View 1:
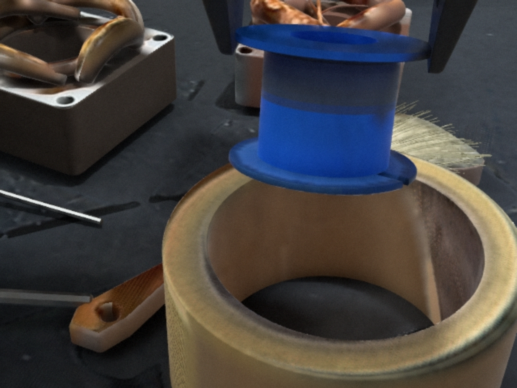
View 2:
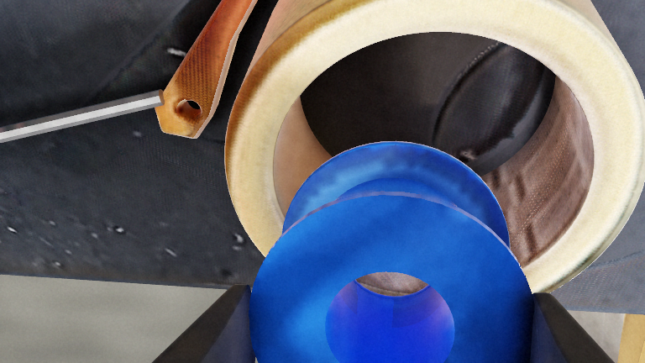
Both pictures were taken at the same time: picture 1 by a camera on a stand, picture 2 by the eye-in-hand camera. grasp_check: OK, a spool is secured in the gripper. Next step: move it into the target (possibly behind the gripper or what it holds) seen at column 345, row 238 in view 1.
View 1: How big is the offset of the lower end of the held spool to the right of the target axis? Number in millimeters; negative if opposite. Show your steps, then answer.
Leading end at (322, 164), target at (345, 238)
Gap along the axis ≈ 24.8 mm
Pushed straight in, it lands at (315, 236)
Its miss has a component of 29.8 px to the left
Scale that way ≈ 3.49 px/mm
Offset = 29.8 / 3.49 = 8.5 mm
So: -8.5
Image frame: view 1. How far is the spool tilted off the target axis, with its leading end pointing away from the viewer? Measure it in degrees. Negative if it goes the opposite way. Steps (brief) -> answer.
If it were straight, the spool would be seen about 57° from end-on
It's seen about 74° from end-on
Its rear end leans 74 - 57 = 17° away from the viewer, so its leading end points toward the viewer
So: -17
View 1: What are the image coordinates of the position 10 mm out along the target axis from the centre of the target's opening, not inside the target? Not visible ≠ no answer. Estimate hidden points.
(348, 210)
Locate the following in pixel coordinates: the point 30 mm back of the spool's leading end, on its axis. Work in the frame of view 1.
(332, 53)
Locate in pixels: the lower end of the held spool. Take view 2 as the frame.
(393, 249)
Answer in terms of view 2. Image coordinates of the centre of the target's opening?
(429, 182)
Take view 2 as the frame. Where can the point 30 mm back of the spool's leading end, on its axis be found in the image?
(390, 318)
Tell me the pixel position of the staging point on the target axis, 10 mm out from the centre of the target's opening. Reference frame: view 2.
(430, 206)
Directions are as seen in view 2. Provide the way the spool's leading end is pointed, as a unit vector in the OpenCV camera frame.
[0.12, -0.32, 0.94]
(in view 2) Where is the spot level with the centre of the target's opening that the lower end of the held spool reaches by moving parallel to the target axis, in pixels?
(394, 184)
